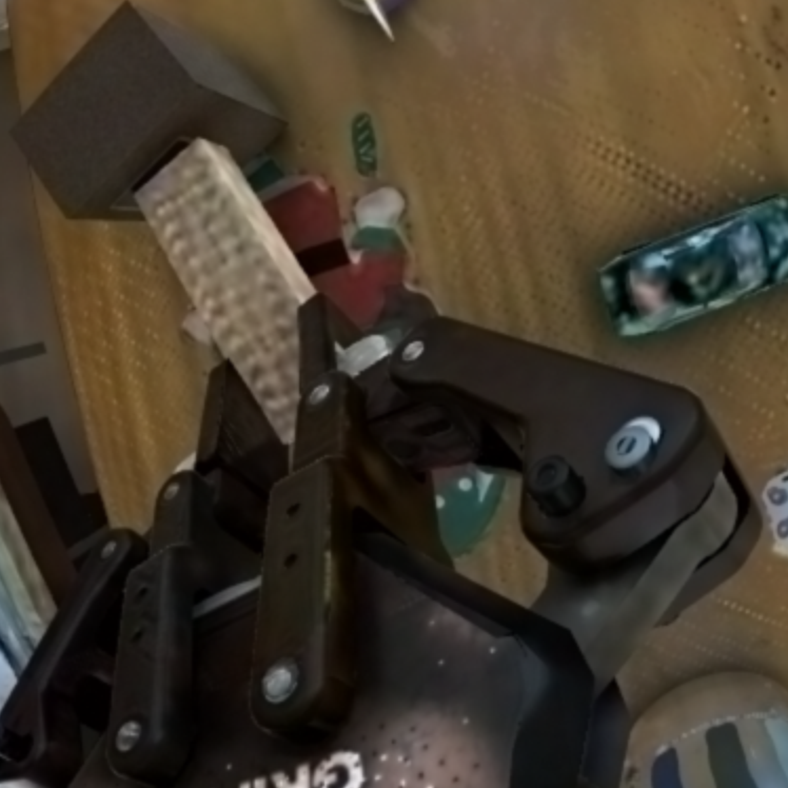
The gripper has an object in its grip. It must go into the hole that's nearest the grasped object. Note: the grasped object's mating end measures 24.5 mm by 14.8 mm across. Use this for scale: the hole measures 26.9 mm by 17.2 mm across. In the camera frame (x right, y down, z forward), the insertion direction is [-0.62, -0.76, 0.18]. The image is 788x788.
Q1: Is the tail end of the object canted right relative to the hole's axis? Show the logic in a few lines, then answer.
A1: Leading end at x=179, y=170
50 mm back along its center line: x=275, y=331
If it were straight, that would be at x=296, y=319
The difference has a component of 23.2 px left
At about 4.07 px/mm, that's 23.2 / 4.07 = 5.7 mm
Its tail end leans asin(5.7 / 50) = 7° that way, so its leading end points right
So: No
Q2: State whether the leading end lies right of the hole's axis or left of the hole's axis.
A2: Right
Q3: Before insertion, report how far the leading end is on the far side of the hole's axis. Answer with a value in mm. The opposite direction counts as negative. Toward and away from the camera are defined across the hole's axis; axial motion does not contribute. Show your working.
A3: Leading end at x=179, y=170, hole at x=159, y=175
Gap along the axis ≈ 7.1 mm
Pushed straight in, it lands at x=164, y=150
Its miss has a component of 16.9 px toward the camera
Scale that way ≈ 1.38 px/mm
Offset = 16.9 / 1.38 = 12.2 mm
So: -12.2
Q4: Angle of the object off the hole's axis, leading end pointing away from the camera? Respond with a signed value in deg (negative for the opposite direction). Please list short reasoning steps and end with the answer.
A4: If it were straight, the object would be seen about 69° from end-on
It's seen about 64° from end-on
Its tail end leans 69 - 64 = 5° toward the camera, so its leading end points away from the camera
So: +5
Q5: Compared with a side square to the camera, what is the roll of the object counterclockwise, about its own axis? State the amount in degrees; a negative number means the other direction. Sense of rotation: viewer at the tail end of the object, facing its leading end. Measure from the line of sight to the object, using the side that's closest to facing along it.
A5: +23
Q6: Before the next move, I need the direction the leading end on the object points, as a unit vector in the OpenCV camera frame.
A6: [-0.52, -0.81, 0.27]
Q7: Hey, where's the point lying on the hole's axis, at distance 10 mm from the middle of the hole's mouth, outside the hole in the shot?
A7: x=179, y=202
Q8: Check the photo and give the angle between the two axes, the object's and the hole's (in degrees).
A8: 8°
